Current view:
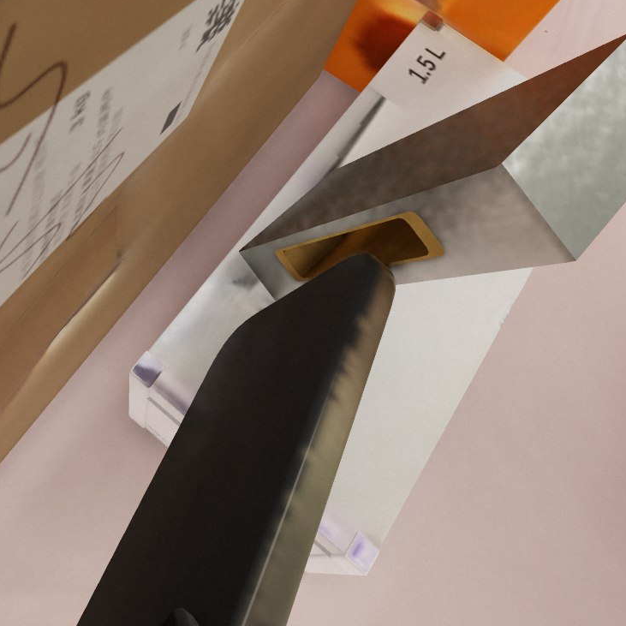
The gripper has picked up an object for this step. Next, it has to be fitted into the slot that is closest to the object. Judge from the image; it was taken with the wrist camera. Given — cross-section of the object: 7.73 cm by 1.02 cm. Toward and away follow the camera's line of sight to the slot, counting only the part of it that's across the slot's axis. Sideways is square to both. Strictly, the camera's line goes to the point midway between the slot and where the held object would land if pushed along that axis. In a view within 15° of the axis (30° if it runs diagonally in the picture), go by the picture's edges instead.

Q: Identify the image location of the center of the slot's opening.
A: [344, 252]
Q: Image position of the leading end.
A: [309, 295]
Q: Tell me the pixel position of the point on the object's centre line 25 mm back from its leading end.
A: [277, 369]
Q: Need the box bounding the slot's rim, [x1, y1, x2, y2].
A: [281, 216, 432, 279]
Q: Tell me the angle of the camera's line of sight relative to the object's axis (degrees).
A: 55
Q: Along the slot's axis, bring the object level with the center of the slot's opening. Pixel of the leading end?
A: [335, 272]
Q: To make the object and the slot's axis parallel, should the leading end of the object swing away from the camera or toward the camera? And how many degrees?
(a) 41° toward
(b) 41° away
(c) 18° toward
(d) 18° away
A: c
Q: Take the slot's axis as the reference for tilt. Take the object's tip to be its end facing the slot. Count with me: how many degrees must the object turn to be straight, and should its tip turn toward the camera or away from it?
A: 18 degrees, toward the camera.
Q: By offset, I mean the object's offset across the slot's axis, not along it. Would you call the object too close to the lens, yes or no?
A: No
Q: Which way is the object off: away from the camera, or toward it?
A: away
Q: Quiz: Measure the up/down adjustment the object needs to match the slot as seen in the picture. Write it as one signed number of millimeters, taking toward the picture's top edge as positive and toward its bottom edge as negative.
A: +2.1 mm
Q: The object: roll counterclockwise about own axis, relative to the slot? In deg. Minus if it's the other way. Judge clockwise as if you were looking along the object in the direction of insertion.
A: 1
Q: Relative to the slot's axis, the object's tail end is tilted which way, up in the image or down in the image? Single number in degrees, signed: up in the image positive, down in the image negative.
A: -18
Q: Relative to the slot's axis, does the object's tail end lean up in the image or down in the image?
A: Down
